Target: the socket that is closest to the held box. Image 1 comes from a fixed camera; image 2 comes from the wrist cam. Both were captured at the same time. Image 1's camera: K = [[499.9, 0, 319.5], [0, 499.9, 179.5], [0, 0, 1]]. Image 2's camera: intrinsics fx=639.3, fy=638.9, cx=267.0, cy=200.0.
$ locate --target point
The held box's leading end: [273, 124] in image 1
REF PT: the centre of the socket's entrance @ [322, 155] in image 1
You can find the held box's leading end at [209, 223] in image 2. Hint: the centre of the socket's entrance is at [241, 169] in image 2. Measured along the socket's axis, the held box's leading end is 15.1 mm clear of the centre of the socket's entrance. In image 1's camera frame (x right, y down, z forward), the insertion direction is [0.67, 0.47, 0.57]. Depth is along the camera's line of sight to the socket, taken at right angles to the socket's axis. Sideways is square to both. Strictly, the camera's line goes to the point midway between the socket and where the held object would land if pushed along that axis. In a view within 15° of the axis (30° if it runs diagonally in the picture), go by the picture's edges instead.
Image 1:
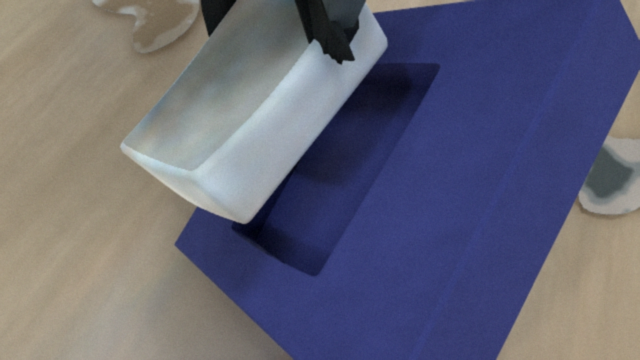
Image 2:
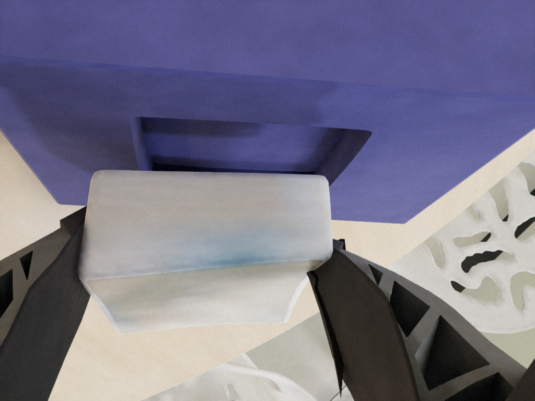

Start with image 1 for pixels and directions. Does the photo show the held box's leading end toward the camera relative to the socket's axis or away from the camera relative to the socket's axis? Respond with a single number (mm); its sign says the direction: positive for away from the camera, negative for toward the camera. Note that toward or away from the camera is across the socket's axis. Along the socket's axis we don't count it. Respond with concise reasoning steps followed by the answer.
Image 1: leading end at [273, 124], socket at [322, 155]
Image 2: leading end at [209, 223], socket at [241, 169]
Let g be the gap along the axis, d the offset away from image 1's camera, and s the offset downward in image 1
s ≈ 1.3 mm
In image 1 it looks 16.7 mm out along the axis: 0.84 g + 0.55 d = 16.7
In image 2 it looks -7.4 mm across the axis (right is positive): -0.97 d - 0.26 s = -7.4
Solving: g = 15.1 mm, d = 7.3 mm
Answer: +7.3
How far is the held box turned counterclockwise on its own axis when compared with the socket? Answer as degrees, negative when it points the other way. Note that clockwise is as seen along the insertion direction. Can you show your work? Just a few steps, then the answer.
Across its leading end, its midline runs from [204, 210] to [334, 47]
Matched to the socket, that would run from [203, 210] to [336, 47]
So it's rolled about 1° counterclockwise
Answer: +1
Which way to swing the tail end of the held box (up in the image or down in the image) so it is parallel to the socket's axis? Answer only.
Down
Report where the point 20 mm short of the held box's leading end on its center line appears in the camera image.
[225, 75]
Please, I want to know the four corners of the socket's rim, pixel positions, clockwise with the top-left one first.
[326, 62], [443, 63], [316, 289], [227, 228]
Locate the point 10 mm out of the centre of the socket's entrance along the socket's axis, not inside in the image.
[298, 138]
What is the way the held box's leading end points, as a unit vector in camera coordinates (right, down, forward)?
[0.58, 0.60, 0.55]
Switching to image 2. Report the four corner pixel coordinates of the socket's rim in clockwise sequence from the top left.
[124, 112], [374, 130], [318, 207], [146, 197]
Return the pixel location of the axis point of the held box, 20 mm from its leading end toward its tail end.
[206, 299]
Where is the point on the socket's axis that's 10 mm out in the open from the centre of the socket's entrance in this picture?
[239, 206]
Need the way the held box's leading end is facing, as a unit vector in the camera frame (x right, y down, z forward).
[0.00, -0.91, 0.41]
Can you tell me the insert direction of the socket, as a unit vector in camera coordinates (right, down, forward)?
[0.03, -0.96, 0.27]
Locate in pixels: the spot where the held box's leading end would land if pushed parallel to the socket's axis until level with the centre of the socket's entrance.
[212, 167]
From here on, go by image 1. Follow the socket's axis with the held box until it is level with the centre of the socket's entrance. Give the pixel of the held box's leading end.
[309, 151]
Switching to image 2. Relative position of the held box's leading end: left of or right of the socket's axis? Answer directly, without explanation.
Left
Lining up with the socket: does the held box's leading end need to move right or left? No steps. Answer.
Right
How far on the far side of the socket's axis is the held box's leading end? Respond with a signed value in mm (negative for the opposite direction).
-0.5
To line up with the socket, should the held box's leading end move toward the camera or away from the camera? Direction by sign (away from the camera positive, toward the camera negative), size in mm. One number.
+0.5
